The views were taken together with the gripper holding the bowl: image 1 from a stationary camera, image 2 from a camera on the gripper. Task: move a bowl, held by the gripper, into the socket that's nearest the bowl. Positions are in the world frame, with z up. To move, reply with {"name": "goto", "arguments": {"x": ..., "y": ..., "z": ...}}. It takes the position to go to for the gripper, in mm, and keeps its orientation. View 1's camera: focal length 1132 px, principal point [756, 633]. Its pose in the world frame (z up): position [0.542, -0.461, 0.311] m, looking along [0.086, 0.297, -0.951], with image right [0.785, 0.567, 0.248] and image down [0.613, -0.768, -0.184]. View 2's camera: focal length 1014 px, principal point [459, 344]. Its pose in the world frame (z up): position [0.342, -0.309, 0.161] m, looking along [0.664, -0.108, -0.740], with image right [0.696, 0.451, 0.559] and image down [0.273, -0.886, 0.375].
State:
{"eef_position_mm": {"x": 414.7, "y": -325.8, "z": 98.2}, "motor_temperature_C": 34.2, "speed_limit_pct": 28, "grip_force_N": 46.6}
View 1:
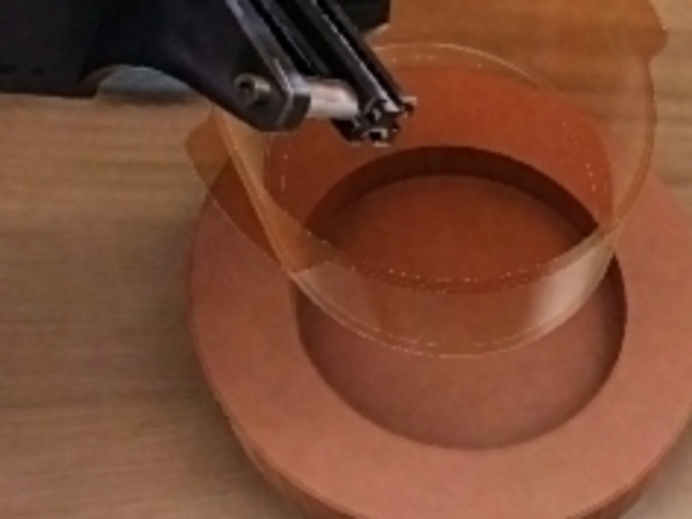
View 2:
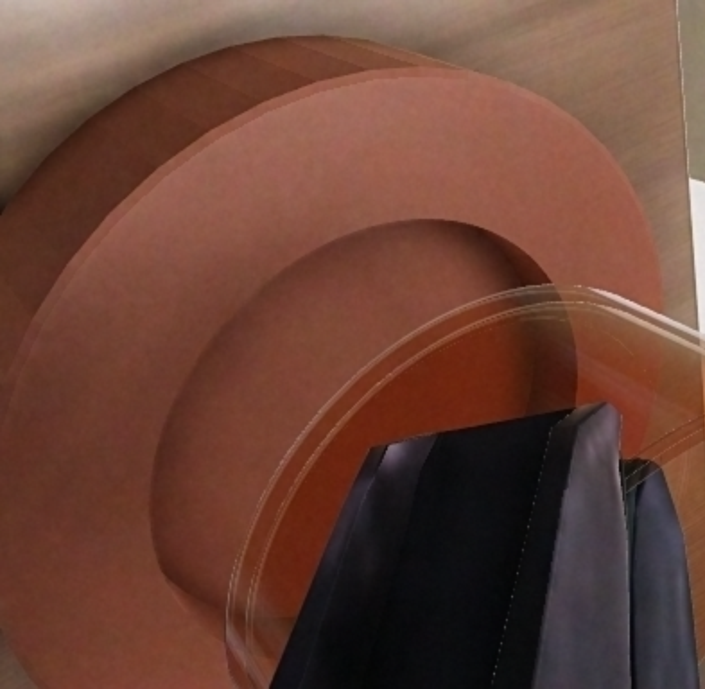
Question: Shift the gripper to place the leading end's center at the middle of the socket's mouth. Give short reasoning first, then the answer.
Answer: Now at {"x": 414.7, "y": -325.8, "z": 98.2}
Move by {"x": 7.3, "y": -2.3, "z": -34.7}
x: 414.7 + 7.3 = 422.0
y: -325.8 - 2.3 = -328.1
z: 98.2 - 34.7 = 63.5
Answer: {"name": "goto", "arguments": {"x": 422.0, "y": -328.1, "z": 63.5}}
